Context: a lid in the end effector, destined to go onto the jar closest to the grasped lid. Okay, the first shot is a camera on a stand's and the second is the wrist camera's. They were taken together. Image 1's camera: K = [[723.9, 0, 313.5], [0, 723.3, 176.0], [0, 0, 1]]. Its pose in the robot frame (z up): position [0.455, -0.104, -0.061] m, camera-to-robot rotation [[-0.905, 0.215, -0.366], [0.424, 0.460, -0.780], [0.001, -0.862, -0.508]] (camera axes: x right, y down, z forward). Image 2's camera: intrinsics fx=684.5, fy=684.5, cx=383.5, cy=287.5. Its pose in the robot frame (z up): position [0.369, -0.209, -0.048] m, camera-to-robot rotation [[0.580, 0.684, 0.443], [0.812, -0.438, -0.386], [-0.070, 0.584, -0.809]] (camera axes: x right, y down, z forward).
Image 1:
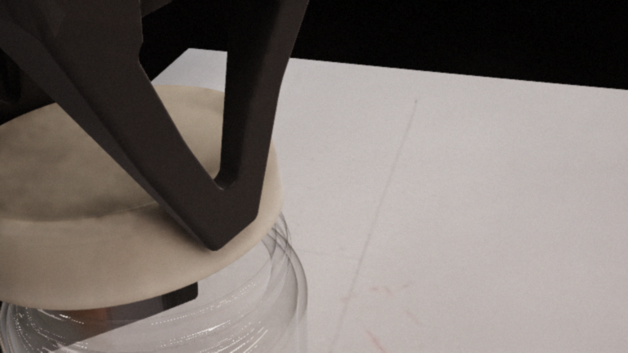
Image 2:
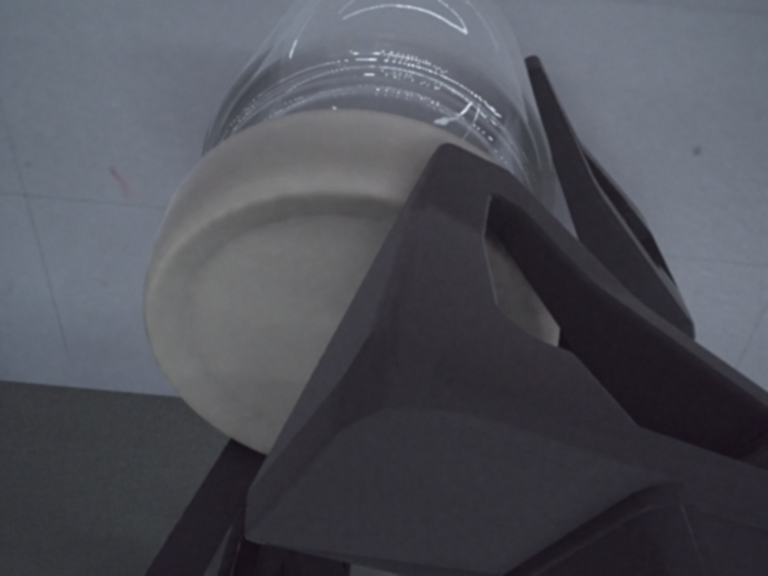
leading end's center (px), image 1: (126, 209)
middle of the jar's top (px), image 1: (150, 232)
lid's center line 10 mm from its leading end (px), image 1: (119, 176)
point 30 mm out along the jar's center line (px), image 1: (136, 132)
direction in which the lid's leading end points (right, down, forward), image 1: [0.08, 0.87, 0.48]
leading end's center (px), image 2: (357, 290)
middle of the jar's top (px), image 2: (367, 251)
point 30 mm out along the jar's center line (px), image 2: (352, 341)
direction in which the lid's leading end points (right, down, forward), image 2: [0.09, -0.65, 0.75]
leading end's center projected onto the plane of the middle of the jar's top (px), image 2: (359, 276)
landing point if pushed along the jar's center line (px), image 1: (129, 226)
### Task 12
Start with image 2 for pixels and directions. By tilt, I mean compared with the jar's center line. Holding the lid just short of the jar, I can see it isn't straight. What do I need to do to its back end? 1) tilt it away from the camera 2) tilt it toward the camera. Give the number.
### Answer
2
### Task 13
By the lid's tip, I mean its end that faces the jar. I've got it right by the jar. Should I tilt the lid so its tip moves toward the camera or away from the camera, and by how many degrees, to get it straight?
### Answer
Tip away from the camera, 5°
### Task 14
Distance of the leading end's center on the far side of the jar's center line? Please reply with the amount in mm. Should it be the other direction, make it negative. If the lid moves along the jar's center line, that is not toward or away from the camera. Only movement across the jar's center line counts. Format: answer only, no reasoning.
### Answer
6.7
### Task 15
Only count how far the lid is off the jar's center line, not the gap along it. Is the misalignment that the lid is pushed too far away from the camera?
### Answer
Yes
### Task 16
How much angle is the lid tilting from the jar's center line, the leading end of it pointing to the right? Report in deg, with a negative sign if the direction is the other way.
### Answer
0
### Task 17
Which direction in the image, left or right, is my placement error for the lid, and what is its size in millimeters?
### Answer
Left, 0.8 mm
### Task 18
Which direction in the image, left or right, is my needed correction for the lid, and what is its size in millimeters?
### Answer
Right, 0.8 mm
